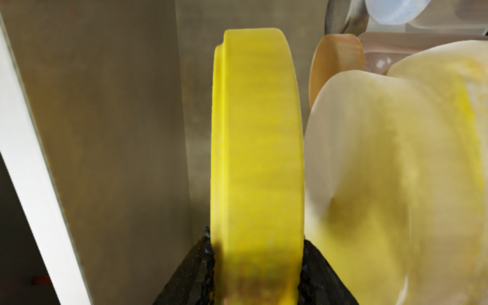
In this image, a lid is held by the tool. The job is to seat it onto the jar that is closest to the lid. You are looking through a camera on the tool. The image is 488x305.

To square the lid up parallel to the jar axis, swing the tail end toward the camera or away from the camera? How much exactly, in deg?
1° toward

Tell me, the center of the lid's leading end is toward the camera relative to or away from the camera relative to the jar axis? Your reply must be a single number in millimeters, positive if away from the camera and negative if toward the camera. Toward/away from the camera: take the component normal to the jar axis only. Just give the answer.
-5.1

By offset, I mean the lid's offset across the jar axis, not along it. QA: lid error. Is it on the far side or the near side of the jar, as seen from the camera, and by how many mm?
Near side, 5.1 mm

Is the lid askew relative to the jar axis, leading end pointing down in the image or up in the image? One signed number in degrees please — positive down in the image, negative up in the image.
1

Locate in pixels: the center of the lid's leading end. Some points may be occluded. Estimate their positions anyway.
[268, 179]

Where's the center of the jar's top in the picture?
[329, 199]

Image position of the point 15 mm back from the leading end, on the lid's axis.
[232, 179]

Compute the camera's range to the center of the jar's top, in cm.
13.9 cm

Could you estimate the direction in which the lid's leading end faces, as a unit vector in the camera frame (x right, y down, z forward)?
[1.00, 0.00, 0.06]

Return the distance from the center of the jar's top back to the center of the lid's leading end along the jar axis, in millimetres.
28.0

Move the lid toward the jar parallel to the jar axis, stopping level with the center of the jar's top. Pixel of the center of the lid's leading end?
[332, 178]

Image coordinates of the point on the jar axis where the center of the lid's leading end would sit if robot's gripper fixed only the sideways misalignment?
[267, 201]

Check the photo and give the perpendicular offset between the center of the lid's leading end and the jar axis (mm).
10.5
